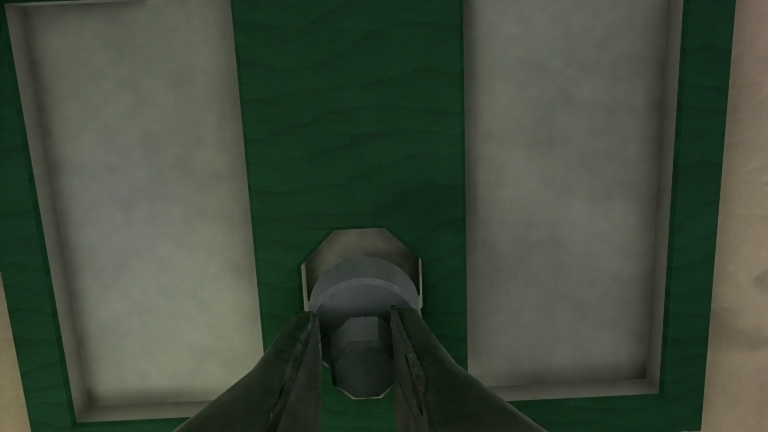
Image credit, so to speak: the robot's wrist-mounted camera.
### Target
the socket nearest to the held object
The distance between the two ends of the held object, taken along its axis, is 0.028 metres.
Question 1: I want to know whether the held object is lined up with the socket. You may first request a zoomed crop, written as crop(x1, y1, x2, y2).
crop(230, 100, 520, 390)
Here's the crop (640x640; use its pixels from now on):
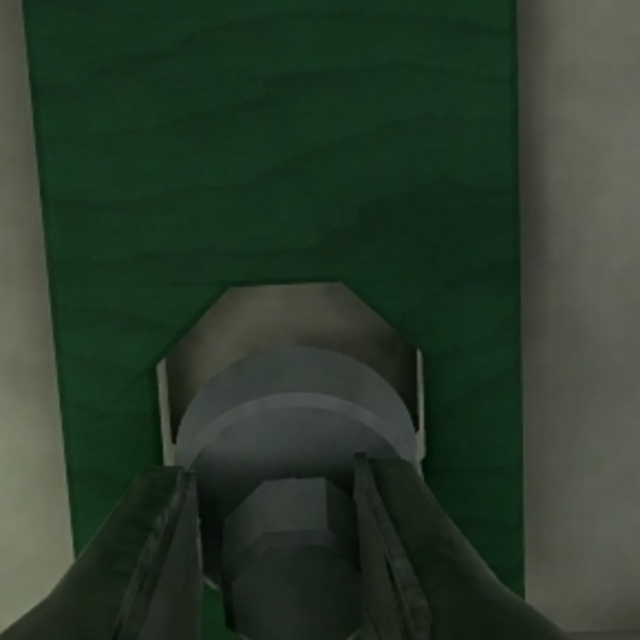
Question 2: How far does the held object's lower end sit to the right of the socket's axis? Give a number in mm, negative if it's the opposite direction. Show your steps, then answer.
Leading end at (296, 450), socket at (292, 414)
Gap along the axis ≈ 2.9 mm
Pushed straight in, it lands at (296, 441)
Its miss has a component of 5.3 px to the right
Scale that way ≈ 9.08 px/mm
Offset = 5.3 / 9.08 = 0.6 mm
Final answer: 0.6
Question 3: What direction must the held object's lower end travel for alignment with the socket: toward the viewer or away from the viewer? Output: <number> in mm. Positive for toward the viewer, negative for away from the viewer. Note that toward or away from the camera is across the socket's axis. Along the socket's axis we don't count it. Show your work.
Leading end at (296, 450), socket at (292, 414)
Gap along the axis ≈ 2.9 mm
Pushed straight in, it lands at (296, 441)
Its miss has a component of 26.6 px away from the viewer
Scale that way ≈ 8.55 px/mm
Offset = 26.6 / 8.55 = 3.1 mm
Final answer: 3.1
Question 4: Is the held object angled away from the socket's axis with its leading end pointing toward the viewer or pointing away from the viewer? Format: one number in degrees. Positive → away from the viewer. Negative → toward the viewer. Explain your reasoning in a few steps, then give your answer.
If it were straight, the held object would be seen about 22° from end-on
It's seen about 29° from end-on
Its back end leans 29 - 22 = 7° away from the viewer, so its leading end points toward the viewer
Final answer: -7
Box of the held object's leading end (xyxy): [177, 342, 415, 552]
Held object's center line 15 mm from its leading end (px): (298, 525)
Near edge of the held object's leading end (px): (299, 342)
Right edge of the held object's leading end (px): (415, 451)
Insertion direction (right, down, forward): [-0.02, -0.24, 0.97]
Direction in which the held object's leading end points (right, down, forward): [-0.04, -0.37, 0.93]
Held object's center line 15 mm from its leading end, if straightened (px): (295, 507)
